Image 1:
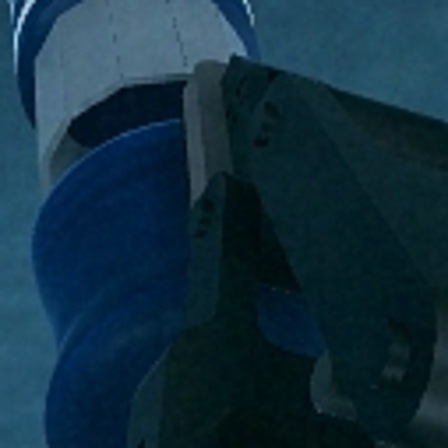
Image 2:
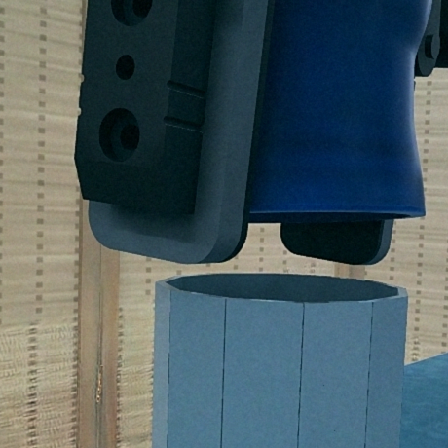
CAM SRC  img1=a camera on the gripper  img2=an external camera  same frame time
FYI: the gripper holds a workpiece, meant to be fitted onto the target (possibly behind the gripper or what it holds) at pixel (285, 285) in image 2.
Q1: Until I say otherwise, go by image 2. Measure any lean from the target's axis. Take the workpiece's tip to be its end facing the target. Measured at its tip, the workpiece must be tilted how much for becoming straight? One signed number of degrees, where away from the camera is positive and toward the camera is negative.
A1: +3°
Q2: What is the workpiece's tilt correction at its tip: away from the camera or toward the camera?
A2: The tip needs 3° away from the camera.
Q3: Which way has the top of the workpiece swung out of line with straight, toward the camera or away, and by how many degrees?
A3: Away from the camera, 3°
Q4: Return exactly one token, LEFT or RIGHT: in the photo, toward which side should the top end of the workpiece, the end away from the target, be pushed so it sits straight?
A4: RIGHT
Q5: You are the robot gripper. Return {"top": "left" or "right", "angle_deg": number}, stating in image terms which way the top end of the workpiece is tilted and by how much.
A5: {"top": "left", "angle_deg": 4}
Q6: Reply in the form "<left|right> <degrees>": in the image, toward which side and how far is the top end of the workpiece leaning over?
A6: left 4
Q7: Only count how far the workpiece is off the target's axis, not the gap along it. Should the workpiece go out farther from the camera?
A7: No
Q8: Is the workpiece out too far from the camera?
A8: Yes
